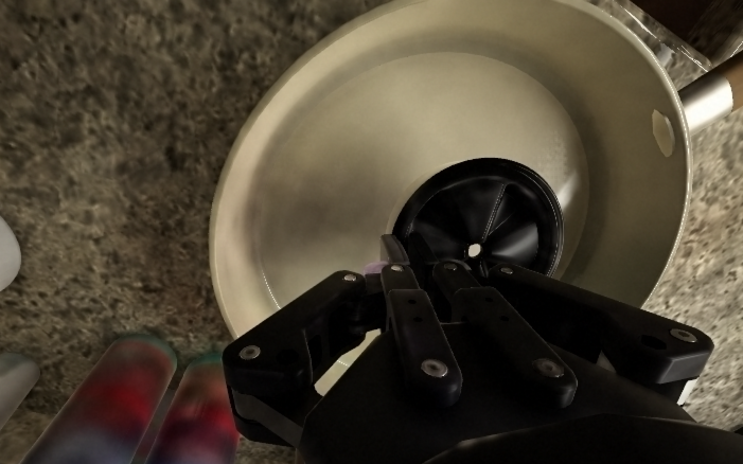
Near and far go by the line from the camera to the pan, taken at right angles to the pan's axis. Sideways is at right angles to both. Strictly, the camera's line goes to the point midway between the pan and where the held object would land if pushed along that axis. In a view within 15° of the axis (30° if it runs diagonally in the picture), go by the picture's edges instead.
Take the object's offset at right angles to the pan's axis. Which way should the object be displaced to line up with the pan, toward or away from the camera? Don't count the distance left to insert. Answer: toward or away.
away

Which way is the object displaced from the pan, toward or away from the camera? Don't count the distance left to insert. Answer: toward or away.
toward

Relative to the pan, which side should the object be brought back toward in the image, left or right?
Left

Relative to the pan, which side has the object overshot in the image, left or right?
Right

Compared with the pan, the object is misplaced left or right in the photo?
Right

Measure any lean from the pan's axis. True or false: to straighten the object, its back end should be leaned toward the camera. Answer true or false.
false
